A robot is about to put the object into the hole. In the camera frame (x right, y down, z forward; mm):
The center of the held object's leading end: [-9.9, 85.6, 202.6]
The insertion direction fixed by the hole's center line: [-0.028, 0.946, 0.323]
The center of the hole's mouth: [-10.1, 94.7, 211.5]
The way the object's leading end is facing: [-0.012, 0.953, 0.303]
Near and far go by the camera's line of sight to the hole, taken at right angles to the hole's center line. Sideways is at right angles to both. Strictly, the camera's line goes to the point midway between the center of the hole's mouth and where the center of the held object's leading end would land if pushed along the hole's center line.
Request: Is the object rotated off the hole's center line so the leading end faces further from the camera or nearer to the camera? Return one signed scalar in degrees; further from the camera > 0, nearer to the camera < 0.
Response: -1
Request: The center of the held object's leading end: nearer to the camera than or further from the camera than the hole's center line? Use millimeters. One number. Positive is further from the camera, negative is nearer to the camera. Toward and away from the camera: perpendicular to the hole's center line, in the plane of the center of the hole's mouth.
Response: -5.5
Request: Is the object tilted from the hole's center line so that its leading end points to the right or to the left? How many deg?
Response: right, 1°
